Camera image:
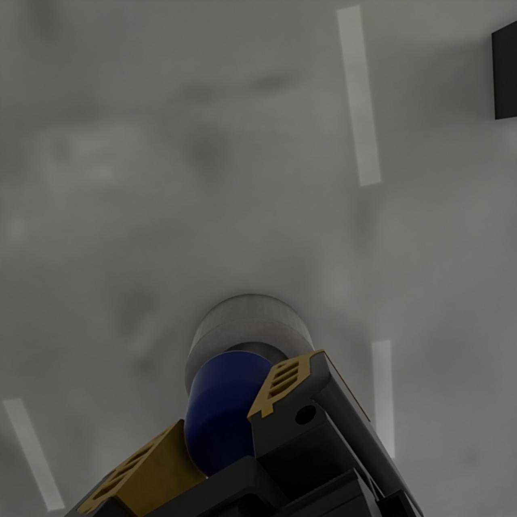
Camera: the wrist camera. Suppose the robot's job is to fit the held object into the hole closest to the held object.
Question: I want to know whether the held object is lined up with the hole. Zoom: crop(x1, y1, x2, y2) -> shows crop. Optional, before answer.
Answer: crop(140, 300, 340, 500)
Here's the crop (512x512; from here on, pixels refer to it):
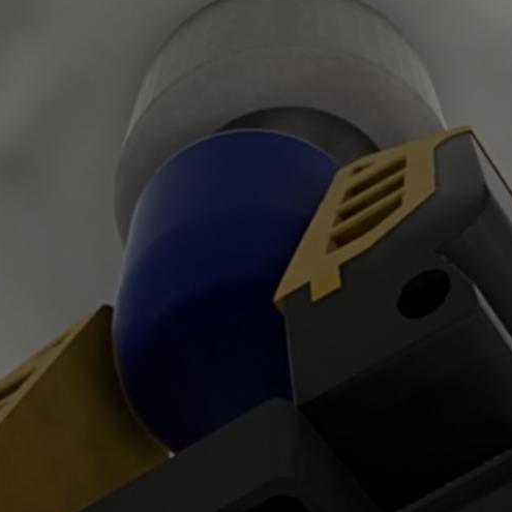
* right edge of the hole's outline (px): [397, 205]
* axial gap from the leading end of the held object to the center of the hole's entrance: 17 mm
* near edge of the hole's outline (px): [290, 105]
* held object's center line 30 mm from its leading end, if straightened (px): [244, 342]
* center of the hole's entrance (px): [288, 204]
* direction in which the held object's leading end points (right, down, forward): [-0.05, -0.25, 0.97]
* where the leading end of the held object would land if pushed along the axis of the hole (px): [252, 182]

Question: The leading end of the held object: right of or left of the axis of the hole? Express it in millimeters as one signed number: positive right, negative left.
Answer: -7

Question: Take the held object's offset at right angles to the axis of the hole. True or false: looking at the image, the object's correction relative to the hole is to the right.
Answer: True
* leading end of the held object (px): [250, 230]
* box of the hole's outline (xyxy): [180, 106, 396, 298]
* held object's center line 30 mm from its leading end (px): [250, 341]

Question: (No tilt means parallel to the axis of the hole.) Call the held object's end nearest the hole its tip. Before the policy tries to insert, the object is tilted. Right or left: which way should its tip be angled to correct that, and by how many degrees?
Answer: Right, 2 degrees

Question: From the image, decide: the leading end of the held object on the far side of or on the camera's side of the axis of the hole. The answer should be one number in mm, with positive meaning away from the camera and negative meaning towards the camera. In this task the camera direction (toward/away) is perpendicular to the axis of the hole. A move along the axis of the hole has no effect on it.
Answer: -5

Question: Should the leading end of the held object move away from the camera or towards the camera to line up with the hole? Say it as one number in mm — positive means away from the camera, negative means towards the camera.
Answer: +5
